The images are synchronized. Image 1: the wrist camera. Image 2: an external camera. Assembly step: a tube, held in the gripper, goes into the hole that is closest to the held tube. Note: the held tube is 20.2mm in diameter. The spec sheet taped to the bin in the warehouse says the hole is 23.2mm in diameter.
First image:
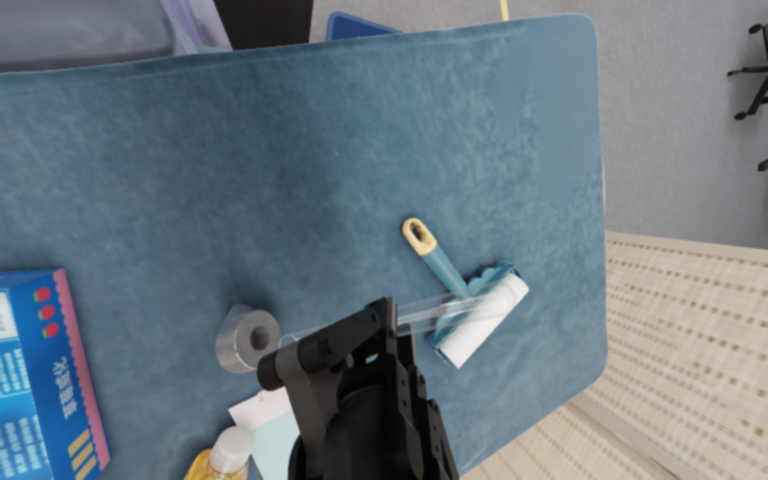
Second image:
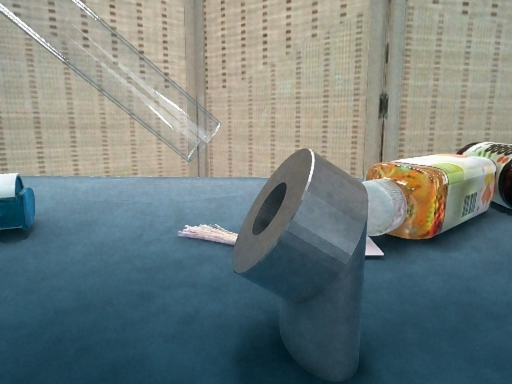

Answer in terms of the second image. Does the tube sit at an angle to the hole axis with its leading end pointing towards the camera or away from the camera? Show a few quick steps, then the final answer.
If it were straight, the tube would be seen about 88° from end-on
It's seen about 82° from end-on
Its back end leans 88 - 82 = 6° towards the camera, so its leading end points away from the camera
Final answer: Away
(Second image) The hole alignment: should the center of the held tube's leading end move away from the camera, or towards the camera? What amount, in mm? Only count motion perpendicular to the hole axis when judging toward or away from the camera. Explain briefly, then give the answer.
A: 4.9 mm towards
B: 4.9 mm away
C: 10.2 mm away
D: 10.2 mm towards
The second image: leading end at (204, 142), hole at (268, 208)
The first image: leading end at (288, 345), hole at (260, 337)
Let g be the gap along the axis, d the offset away from the second image's camera, and s the offset downward in the second image
s ≈ -9.0 mm
In the second image it looks 34.4 mm out along the axis: 0.96 g + 0.28 d + 0.01 s = 34.4
In the first image it looks 13.6 mm across the axis (down is positive): 0.8 d - 0.6 s = 13.6
Solving: g = 32.9 mm, d = 10.2 mm
Final answer: D
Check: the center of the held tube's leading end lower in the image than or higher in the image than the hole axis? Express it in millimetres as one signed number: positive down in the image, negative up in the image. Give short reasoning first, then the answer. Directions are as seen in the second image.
Leading end at (204, 142), hole at (268, 208)
Gap along the axis ≈ 33.0 mm
Pushed straight in, it lands at (274, 185)
Its miss has a component of 22.9 px up in the image
Scale that way ≈ 2.53 px/mm
Offset = 22.9 / 2.53 = 9.1 mm
Final answer: -9.1
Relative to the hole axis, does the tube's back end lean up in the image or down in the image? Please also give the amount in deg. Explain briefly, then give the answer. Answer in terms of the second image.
Leading end at (204, 142)
50 mm back along its center line: (92, 49)
If it were straight, that would be at (83, 68)
The difference has a component of 20.4 px up in the image
At about 2.84 px/mm, that's 20.4 / 2.84 = 7.2 mm
Its back end leans asin(7.2 / 50) = 8° that way, so its leading end points down in the image
Final answer: Up, 8°
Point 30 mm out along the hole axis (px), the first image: (284, 331)
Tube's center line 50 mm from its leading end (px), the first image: (327, 337)
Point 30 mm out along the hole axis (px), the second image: (200, 168)
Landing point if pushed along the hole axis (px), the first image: (261, 352)
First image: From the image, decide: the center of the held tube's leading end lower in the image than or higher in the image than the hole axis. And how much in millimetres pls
Lower, 13.6 mm
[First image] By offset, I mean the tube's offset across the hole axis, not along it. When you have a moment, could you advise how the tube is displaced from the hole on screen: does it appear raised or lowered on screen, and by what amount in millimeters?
Lowered, 13.6 mm
